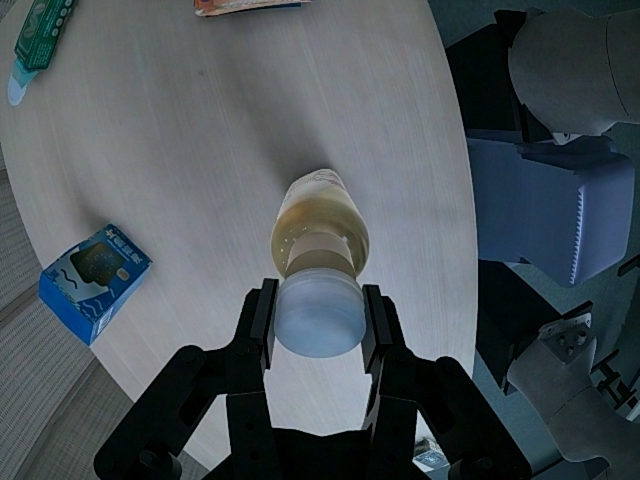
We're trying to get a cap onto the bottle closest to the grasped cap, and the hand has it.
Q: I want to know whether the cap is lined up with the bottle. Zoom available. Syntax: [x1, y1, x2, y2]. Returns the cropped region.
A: [240, 220, 400, 380]
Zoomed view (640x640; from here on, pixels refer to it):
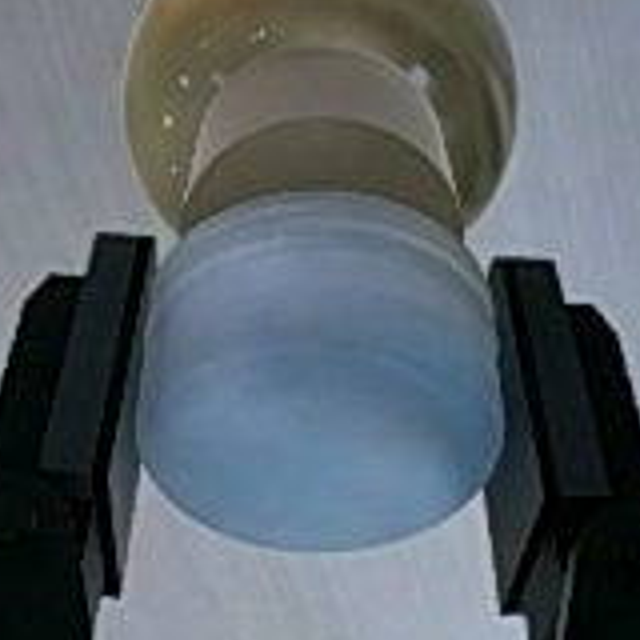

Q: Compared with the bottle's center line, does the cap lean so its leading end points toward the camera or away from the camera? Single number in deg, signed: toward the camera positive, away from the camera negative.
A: 12

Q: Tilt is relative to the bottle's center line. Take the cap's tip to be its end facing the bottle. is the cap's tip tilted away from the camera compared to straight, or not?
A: no

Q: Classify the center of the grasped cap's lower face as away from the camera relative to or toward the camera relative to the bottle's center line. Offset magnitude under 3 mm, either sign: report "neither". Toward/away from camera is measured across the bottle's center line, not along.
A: away
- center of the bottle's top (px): [321, 248]
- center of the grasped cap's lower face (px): [319, 323]
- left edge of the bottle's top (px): [176, 248]
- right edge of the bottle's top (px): [465, 246]
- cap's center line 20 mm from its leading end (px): [320, 457]
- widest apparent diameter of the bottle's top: 288 px
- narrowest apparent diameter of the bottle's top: 248 px
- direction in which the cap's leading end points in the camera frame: [0.00, -0.55, 0.83]
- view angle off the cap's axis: 46 degrees
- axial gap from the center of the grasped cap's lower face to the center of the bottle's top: 8 mm
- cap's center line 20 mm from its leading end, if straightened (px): [320, 429]
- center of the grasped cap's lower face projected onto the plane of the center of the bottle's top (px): [319, 287]
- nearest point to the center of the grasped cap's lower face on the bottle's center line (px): [321, 283]
